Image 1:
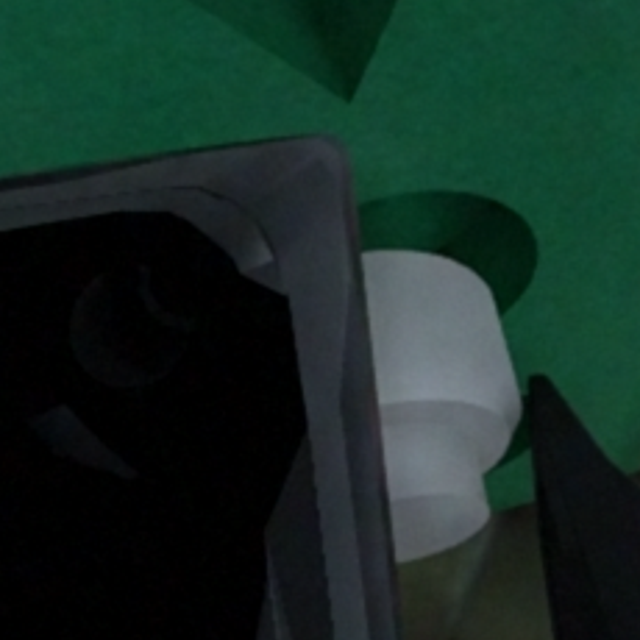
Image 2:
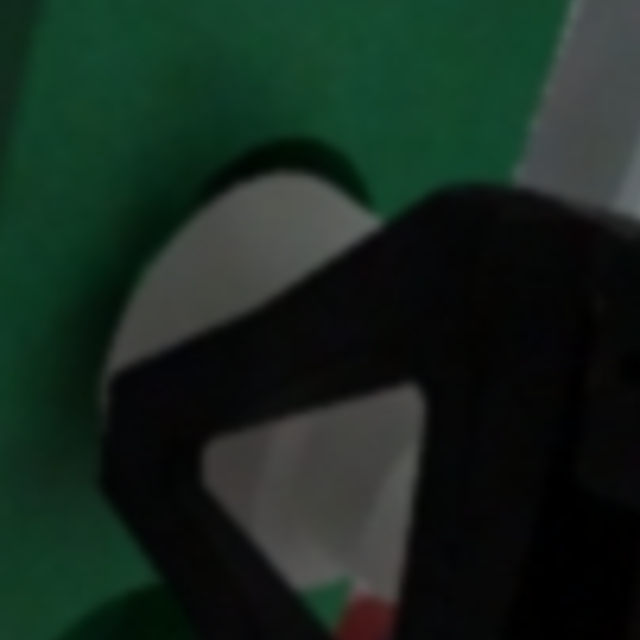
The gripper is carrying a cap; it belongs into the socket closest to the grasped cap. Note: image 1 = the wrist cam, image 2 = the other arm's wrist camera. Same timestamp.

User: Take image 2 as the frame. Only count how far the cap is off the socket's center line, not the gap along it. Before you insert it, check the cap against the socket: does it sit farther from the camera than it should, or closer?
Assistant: Closer

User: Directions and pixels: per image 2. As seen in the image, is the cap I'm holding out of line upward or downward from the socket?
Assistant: downward
